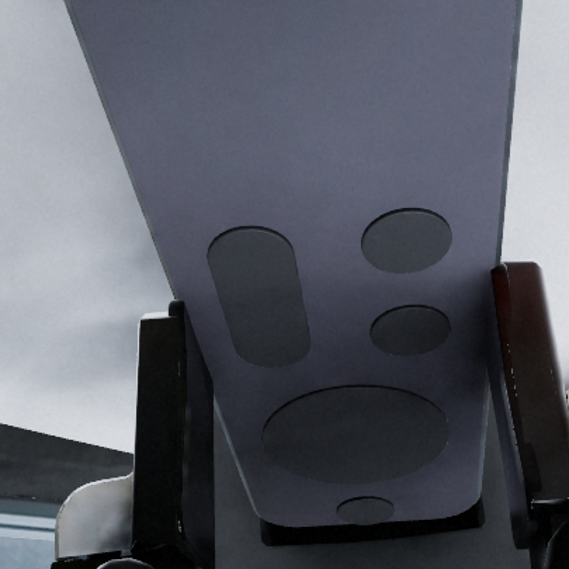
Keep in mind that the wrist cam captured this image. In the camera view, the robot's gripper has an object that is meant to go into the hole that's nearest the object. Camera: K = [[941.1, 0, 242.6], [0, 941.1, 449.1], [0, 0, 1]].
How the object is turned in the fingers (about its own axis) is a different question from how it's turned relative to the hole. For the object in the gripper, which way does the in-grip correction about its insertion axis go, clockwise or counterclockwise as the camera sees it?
counterclockwise
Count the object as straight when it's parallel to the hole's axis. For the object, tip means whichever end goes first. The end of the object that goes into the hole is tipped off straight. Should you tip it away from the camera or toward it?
away
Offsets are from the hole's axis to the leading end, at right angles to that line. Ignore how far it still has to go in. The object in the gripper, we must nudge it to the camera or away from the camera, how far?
To the camera, 0.7 mm.
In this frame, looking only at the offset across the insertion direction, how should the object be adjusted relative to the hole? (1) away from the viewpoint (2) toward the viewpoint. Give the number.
2
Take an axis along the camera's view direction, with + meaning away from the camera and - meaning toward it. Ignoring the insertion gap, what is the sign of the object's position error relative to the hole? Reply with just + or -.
+
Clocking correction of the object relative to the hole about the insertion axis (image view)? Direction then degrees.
CCW 2 deg
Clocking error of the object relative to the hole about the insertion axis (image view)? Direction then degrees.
CW 2 deg
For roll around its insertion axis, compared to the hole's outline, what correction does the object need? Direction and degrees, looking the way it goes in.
Counterclockwise 2°
